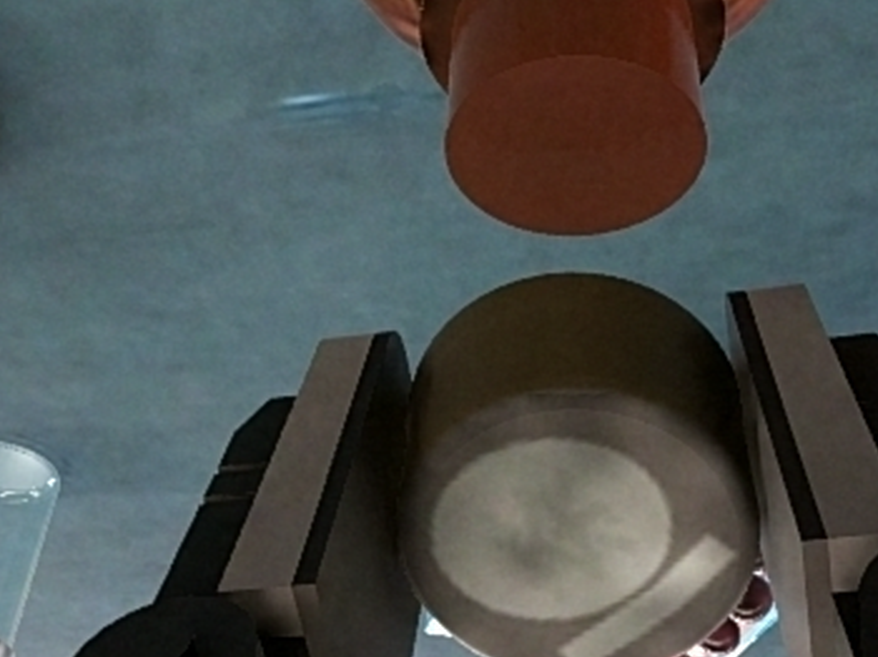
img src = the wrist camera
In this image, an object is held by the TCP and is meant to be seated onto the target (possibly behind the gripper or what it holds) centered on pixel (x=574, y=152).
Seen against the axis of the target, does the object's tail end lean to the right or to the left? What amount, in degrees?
0°

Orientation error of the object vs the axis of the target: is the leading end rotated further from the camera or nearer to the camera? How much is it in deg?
25° further

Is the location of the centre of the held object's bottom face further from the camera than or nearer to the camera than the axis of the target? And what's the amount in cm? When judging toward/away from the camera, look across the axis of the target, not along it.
1.43 cm further
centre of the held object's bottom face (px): [573, 419]
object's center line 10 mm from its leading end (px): [575, 484]
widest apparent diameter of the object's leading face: 333 px
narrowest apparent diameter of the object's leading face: 282 px
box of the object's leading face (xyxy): [409, 270, 742, 553]
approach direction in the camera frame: [0.04, -0.73, 0.68]
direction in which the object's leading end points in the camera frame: [0.07, -0.37, 0.93]

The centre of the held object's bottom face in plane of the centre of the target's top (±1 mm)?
no
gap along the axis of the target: 2.05 cm
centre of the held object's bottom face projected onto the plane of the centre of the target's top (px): [568, 247]
